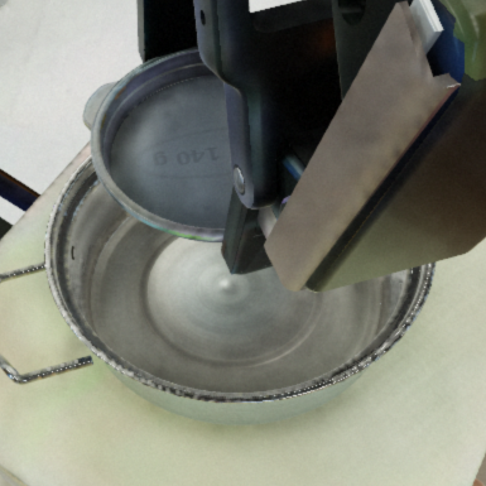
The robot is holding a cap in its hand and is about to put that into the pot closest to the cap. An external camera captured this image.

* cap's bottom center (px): (216, 152)
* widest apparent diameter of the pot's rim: 378 px
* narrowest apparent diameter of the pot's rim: 290 px
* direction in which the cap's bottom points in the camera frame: [0.14, 0.54, 0.83]
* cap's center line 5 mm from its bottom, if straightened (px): (216, 139)
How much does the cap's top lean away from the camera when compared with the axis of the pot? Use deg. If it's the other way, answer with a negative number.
-4
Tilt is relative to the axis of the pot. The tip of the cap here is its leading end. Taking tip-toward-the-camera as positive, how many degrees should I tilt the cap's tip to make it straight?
4 degrees
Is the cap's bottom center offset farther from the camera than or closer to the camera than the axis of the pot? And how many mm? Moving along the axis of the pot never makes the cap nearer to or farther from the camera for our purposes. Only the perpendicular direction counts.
farther, 17.2 mm
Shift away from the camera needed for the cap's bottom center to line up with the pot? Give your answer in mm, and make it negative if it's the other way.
-17.2
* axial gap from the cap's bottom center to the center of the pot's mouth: 10.5 mm
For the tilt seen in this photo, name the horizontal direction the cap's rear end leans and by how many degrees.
Right, 3°
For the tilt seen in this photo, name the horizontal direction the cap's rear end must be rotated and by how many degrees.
Left, 3°
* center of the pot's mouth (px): (227, 226)
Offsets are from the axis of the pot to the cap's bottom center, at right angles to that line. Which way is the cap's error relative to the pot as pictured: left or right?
Left
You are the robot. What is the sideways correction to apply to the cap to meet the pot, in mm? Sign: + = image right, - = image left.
+2.4 mm
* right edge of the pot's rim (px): (425, 220)
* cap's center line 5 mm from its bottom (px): (217, 139)
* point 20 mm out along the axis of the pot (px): (226, 175)
